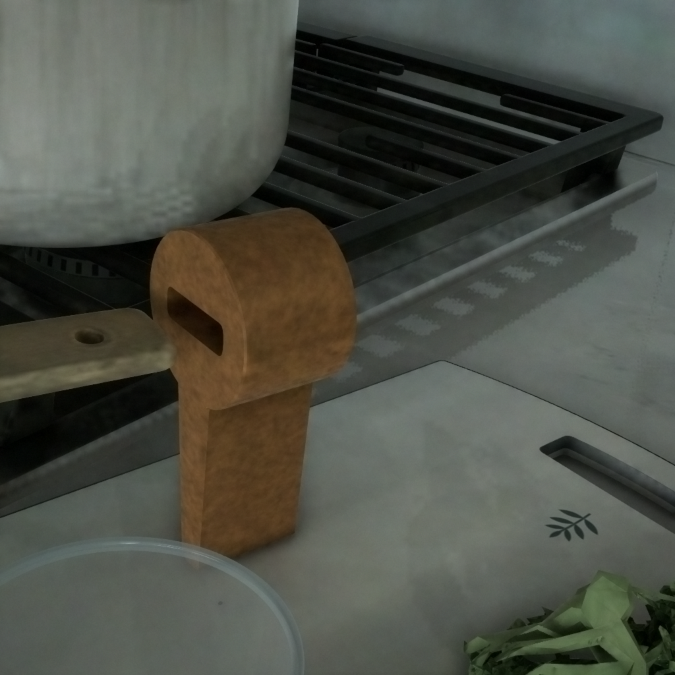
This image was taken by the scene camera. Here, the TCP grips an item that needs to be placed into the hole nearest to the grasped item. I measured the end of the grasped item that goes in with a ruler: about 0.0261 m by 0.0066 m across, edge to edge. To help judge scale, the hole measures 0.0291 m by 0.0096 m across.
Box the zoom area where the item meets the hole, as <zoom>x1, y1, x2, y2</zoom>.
<zoom>0, 170, 300, 470</zoom>
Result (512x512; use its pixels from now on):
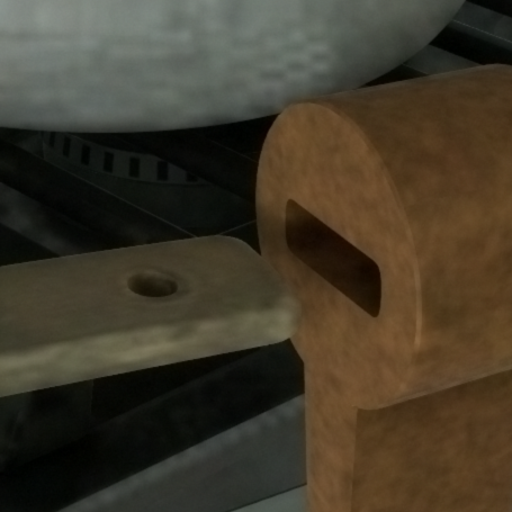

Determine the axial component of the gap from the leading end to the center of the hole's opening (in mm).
10.2 mm

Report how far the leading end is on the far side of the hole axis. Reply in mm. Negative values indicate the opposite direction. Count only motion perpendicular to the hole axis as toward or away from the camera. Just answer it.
0.3

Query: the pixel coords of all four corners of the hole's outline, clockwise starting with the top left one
[285, 194], [382, 267], [380, 323], [284, 247]

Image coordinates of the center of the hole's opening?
[331, 256]

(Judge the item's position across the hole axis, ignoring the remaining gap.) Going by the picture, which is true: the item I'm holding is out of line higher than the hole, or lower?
lower

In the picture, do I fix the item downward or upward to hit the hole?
Fix it upward in the picture.

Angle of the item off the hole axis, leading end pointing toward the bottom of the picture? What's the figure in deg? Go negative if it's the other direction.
4

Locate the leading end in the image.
[275, 282]

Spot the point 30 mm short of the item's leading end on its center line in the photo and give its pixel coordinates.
[88, 314]

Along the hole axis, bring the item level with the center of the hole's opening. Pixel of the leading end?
[333, 268]

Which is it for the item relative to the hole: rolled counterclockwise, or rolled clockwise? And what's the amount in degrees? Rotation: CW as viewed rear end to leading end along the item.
Clockwise, 3 degrees

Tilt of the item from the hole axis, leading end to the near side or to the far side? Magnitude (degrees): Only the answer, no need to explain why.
0 degrees

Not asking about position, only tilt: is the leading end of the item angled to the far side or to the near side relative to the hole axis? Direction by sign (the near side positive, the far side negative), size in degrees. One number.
0

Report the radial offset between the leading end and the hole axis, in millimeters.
1.8 mm
